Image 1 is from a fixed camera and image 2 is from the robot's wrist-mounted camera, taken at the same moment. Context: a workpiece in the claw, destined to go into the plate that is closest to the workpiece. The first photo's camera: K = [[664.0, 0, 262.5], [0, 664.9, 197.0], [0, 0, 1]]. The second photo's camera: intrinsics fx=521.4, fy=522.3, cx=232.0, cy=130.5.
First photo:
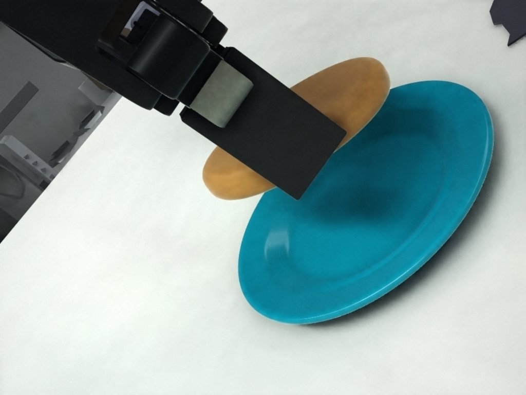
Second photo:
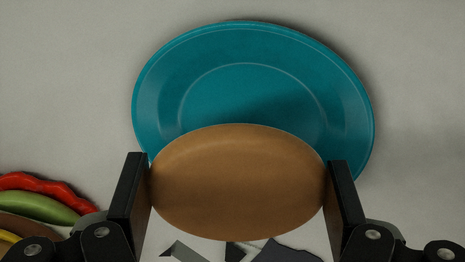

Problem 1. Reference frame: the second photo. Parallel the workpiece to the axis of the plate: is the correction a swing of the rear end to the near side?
Yes

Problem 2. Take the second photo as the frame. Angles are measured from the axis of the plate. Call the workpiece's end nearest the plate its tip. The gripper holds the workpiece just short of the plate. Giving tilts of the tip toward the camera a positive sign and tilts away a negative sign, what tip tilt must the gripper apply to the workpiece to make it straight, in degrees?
-8.6°

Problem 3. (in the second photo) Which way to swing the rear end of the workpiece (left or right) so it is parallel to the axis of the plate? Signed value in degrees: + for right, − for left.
-10.4

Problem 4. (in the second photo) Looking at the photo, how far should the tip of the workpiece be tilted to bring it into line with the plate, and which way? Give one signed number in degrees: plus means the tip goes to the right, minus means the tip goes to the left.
10.4°

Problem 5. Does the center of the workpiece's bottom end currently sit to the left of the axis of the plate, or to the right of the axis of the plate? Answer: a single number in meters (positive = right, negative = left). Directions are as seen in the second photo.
-0.0004
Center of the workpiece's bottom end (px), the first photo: (301, 139)
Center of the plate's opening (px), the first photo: (350, 191)
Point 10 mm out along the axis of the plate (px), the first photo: (332, 172)
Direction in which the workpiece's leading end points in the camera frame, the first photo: [0.55, 0.78, 0.30]
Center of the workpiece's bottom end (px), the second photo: (237, 177)
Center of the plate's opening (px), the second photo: (247, 133)
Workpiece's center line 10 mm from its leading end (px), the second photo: (237, 200)
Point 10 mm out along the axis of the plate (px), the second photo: (244, 149)
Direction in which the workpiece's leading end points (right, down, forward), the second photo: [0.00, -0.76, 0.66]
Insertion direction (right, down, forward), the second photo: [0.16, -0.62, 0.77]
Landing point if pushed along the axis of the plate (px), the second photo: (246, 133)
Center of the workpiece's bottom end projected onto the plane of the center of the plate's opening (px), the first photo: (350, 191)

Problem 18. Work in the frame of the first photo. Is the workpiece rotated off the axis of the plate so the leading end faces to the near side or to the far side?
Near side

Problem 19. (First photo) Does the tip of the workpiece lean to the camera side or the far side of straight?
It leans to the camera side, by 9.6°.
